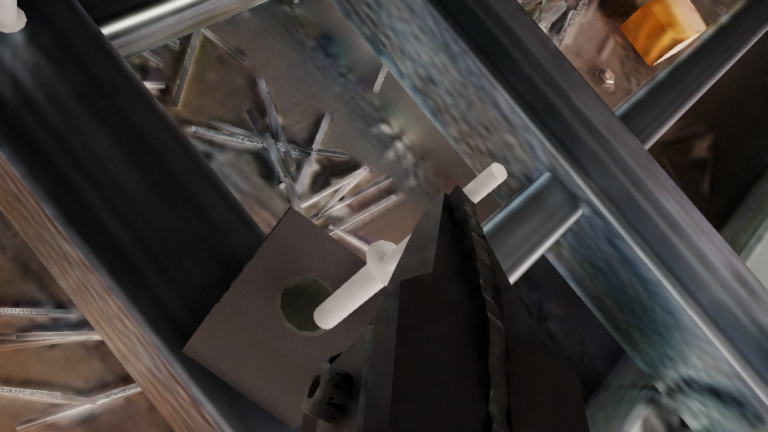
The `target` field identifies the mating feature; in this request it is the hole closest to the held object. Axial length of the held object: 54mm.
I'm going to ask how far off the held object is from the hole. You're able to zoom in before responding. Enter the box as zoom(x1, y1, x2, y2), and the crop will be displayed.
zoom(220, 220, 400, 400)
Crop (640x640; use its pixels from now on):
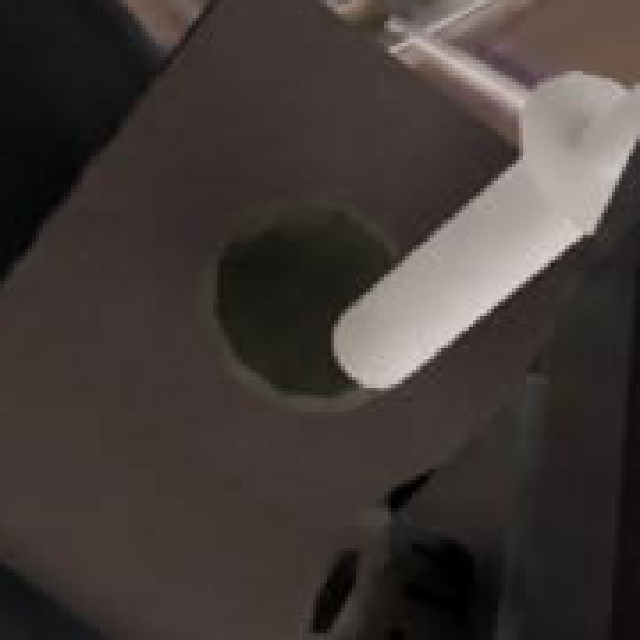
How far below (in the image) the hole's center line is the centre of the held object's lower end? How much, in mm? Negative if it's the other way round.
2.5
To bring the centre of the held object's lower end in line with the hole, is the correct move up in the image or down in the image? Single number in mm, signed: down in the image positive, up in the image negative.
-2.5
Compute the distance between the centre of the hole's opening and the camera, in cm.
14.1 cm
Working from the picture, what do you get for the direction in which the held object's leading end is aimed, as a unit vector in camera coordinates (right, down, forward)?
[-0.51, 0.48, 0.71]
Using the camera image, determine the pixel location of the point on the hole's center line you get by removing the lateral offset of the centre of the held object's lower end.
(317, 294)
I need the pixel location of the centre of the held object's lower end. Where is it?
(372, 347)
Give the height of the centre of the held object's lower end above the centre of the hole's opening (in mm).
0.9
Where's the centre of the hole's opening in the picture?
(311, 299)
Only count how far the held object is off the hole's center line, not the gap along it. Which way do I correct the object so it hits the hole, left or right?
left
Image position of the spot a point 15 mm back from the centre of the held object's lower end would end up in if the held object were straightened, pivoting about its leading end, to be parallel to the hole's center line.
(477, 260)
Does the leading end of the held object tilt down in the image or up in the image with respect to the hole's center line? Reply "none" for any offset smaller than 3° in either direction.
Down
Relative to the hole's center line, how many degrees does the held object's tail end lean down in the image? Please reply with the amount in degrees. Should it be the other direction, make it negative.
-7
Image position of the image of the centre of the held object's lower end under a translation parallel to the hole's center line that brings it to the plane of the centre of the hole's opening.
(366, 352)
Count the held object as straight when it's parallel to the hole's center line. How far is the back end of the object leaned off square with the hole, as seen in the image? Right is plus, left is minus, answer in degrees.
6°
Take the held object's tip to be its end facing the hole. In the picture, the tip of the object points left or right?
left
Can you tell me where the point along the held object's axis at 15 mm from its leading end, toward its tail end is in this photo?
(506, 233)
